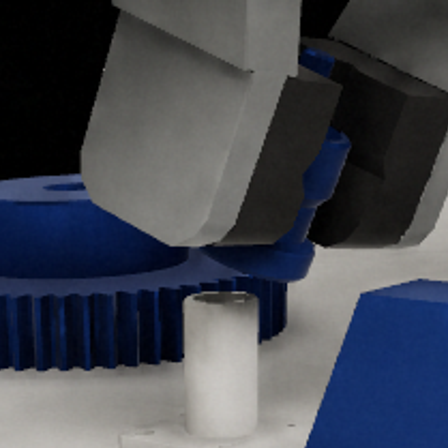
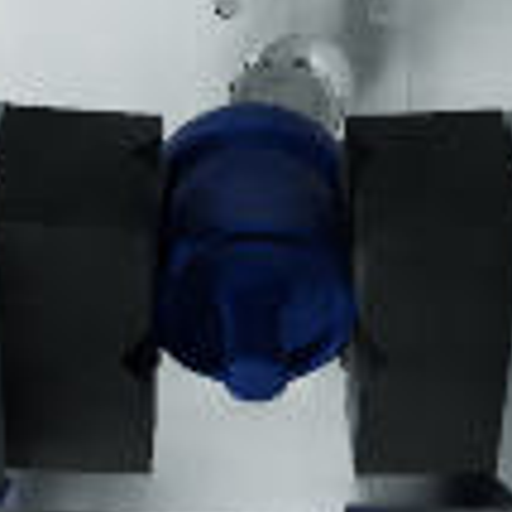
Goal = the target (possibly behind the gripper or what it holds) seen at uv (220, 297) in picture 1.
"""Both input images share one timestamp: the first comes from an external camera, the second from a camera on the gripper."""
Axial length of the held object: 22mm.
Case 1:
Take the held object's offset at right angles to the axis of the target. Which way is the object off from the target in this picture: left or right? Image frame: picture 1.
right
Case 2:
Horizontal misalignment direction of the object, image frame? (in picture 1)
right
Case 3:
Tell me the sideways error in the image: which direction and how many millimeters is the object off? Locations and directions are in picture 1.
Right, 2.8 mm
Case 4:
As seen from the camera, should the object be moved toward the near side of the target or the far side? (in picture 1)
far
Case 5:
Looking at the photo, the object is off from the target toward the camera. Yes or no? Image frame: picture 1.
Yes
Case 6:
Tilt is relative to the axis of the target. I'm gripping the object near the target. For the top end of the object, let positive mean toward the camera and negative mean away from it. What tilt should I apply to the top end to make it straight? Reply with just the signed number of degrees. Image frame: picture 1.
-7
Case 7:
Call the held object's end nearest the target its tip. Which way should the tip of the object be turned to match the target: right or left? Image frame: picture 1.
Right
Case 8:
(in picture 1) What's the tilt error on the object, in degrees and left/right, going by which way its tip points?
20° left
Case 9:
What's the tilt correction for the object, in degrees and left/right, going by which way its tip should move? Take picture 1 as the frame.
20° right
